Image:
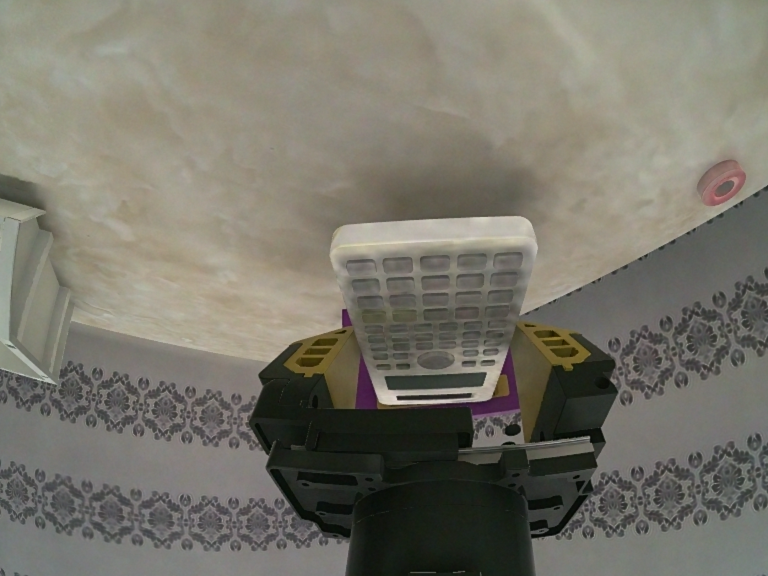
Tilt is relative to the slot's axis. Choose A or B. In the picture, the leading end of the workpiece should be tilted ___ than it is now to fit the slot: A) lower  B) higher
B
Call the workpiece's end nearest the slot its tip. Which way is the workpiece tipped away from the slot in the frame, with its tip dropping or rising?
dropping
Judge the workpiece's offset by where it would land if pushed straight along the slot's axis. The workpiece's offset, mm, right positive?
-5.7 mm
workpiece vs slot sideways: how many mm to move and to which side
5.7 mm, right
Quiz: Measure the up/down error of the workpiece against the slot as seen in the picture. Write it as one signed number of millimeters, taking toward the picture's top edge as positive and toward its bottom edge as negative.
-2.5 mm
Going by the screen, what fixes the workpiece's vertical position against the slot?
Bring it higher
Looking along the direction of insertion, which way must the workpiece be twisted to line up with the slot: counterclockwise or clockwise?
counterclockwise
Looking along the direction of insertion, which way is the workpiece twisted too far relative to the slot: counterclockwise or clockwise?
clockwise
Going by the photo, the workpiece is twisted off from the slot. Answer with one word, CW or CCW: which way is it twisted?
CW
